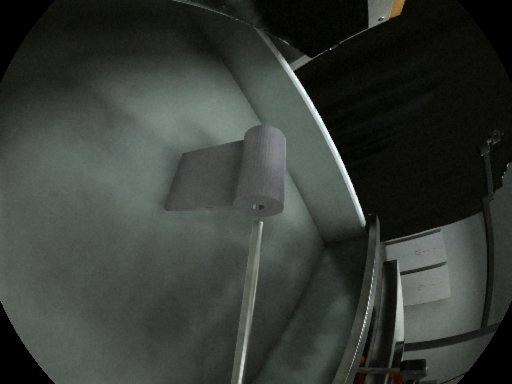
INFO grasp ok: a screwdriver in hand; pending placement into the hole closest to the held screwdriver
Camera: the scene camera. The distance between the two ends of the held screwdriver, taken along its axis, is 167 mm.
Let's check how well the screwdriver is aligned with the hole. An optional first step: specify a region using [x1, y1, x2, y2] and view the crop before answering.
[220, 180, 350, 310]
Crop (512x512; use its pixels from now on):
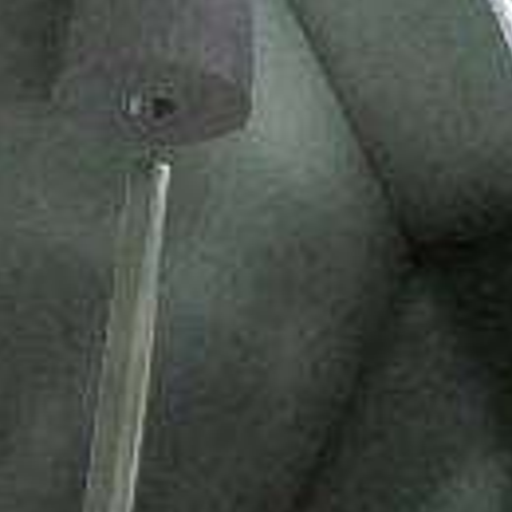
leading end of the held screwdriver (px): (153, 162)
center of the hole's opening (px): (150, 107)
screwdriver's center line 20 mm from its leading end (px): (129, 357)
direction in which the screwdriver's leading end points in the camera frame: [0.12, -0.87, 0.48]
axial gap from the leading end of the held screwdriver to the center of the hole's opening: 7 mm
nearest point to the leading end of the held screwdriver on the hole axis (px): (144, 167)
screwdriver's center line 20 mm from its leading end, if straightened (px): (134, 357)
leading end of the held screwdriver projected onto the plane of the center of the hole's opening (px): (159, 100)
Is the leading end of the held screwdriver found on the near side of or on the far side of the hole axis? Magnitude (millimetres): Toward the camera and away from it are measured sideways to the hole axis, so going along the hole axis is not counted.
2 mm to the near side
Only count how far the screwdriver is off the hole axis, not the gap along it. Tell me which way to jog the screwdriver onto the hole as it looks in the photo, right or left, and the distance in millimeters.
Left, 1 millimeter
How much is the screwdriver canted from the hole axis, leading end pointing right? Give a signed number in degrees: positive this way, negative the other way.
1
